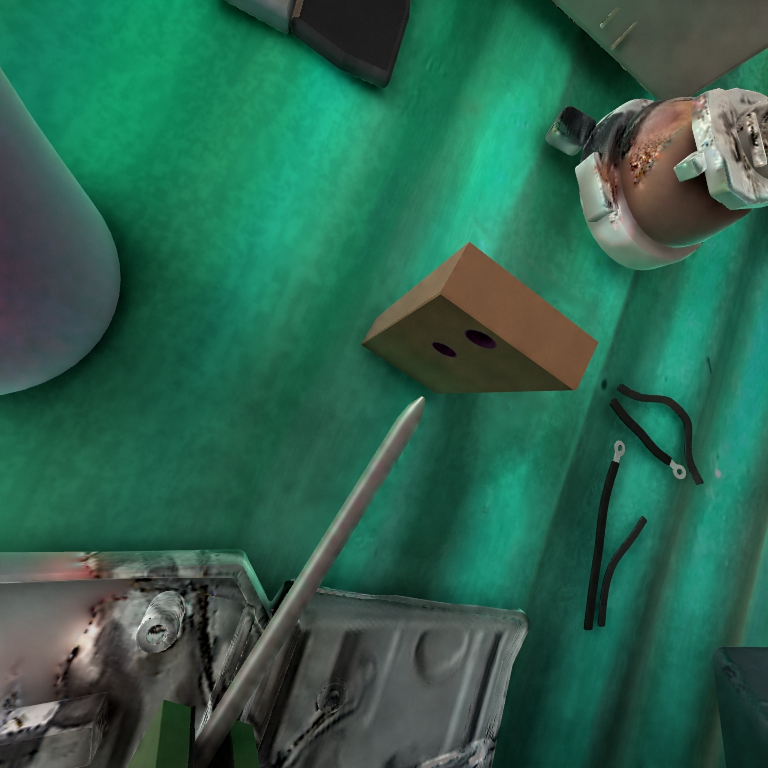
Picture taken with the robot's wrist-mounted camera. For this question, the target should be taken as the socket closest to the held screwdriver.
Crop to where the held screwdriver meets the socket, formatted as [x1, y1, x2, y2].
[300, 260, 550, 510]
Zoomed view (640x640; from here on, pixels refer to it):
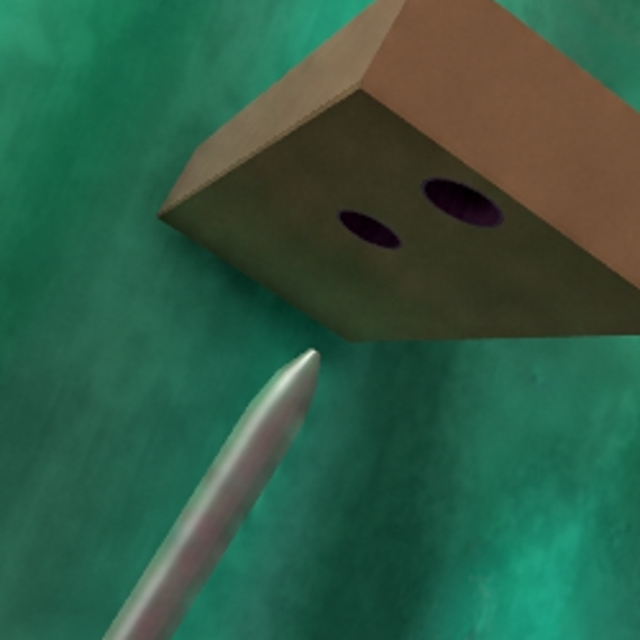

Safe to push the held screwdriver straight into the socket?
No. Swing the held screwdriver's back end 3° right and 5° closer to the camera, pivoting on its leading end. Move the held screwdriver 6 mm right and 2 mm farther from the camera. Then guide it straight in.
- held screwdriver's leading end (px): (315, 351)
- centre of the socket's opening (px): (461, 203)
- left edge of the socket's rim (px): (424, 184)
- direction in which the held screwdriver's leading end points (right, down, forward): [0.54, -0.84, 0.08]
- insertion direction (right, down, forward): [0.49, -0.85, 0.17]
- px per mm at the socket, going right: 9.5

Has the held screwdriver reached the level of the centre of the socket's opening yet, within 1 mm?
no
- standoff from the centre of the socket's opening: 22 mm
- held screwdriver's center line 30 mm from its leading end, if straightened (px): (168, 620)
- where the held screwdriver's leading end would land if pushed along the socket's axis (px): (414, 170)
